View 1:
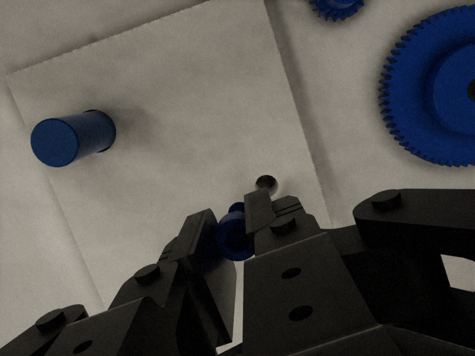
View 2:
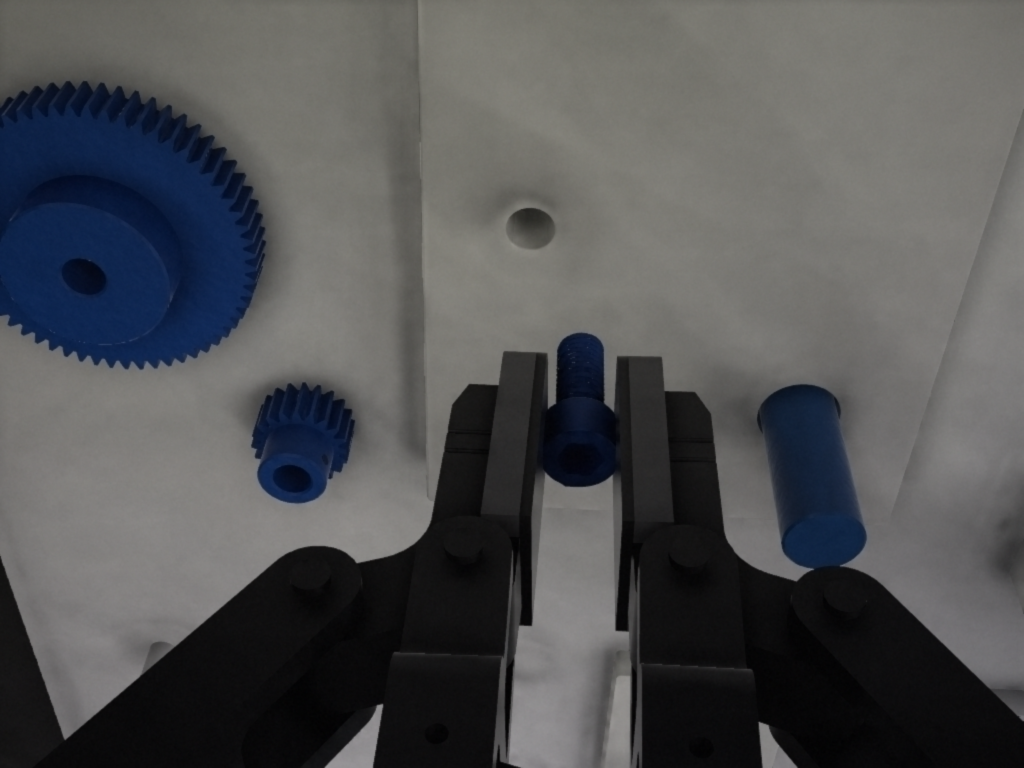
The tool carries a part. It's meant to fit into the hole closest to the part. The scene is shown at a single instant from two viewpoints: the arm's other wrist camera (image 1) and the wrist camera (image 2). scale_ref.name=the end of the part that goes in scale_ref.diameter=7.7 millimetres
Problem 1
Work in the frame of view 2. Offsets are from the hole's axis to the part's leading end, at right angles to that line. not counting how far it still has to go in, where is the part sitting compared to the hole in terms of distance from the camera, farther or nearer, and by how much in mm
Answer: farther, 2.2 mm

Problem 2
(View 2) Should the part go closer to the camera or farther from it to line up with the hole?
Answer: Closer

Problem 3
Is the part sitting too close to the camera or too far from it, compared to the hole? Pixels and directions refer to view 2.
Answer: Too far

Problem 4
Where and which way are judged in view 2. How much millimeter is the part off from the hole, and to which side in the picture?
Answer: 9.6 mm to the right

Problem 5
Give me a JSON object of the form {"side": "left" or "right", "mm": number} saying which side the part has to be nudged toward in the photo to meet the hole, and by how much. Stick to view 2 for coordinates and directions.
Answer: {"side": "left", "mm": 9.6}

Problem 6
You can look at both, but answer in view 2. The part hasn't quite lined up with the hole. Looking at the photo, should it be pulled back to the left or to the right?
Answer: It should be pulled back to the left.
